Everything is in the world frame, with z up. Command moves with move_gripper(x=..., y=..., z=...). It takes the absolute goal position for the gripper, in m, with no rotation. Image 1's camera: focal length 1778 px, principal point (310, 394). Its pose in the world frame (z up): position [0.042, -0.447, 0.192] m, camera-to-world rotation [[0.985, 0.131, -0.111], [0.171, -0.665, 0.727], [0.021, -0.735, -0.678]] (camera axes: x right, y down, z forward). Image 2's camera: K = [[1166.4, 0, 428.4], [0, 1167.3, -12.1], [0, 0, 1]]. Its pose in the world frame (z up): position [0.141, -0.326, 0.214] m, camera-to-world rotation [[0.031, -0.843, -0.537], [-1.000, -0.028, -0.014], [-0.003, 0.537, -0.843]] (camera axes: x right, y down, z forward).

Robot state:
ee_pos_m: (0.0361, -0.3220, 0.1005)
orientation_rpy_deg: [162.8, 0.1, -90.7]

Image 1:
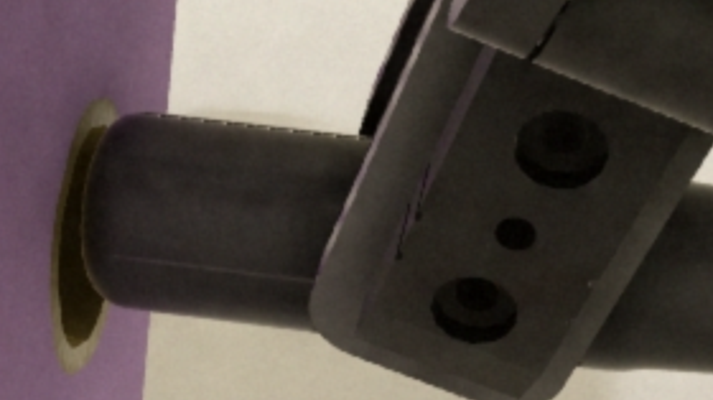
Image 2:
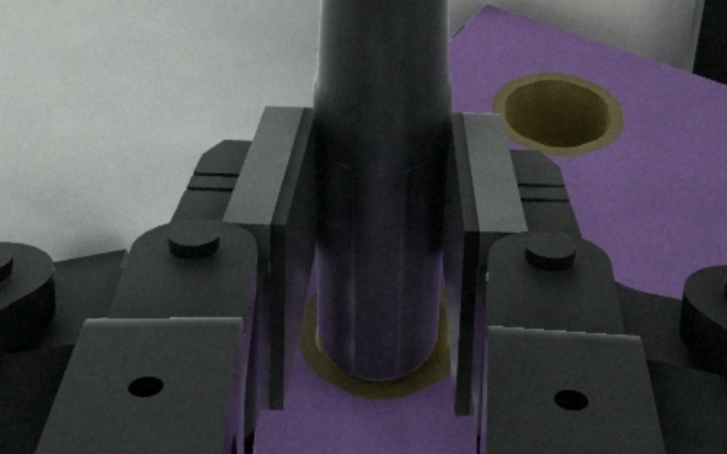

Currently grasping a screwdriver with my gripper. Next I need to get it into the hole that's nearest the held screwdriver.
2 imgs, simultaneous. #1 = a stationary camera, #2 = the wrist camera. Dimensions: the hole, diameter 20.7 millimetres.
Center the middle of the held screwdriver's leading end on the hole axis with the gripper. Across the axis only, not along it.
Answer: move_gripper(x=0.0361, y=-0.3226, z=0.0973)

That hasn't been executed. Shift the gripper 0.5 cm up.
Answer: move_gripper(x=0.0361, y=-0.3220, z=0.1055)

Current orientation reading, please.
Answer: [162.8, 0.1, -90.7]
